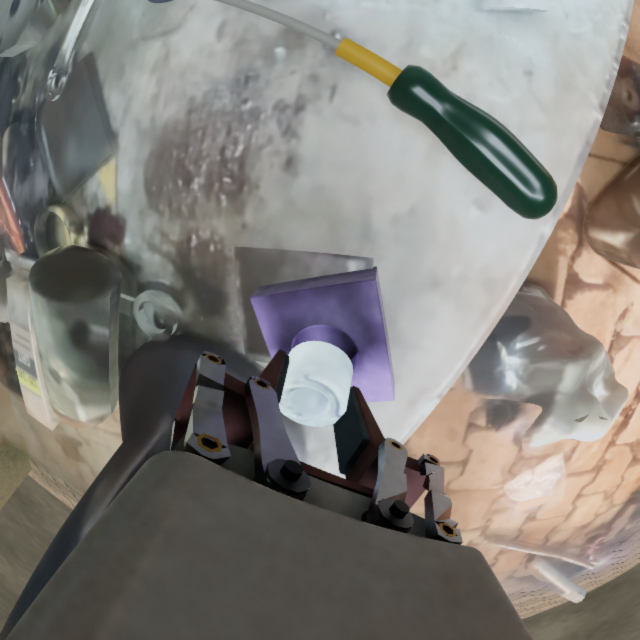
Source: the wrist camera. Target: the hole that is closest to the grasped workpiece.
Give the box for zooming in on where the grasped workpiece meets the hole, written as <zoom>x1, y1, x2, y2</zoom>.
<zoom>260, 290, 390, 420</zoom>
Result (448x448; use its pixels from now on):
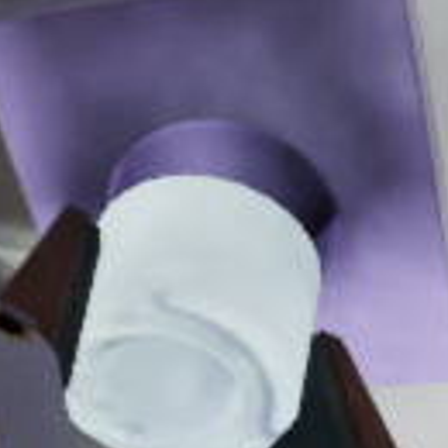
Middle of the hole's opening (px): [220, 222]
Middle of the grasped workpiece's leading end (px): [205, 268]
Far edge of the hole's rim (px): [195, 307]
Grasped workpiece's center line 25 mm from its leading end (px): [172, 379]
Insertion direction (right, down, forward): [0.18, -0.48, 0.86]
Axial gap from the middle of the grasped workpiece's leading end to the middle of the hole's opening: 12.6 mm
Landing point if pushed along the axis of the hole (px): [218, 224]
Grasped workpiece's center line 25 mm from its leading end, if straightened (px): [174, 370]
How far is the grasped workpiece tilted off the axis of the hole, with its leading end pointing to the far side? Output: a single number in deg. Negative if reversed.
-4
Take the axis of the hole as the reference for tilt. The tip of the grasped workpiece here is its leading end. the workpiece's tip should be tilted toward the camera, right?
no
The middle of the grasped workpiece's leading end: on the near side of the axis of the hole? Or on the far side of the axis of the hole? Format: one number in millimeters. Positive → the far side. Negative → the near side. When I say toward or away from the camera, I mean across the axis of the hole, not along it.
+0.6
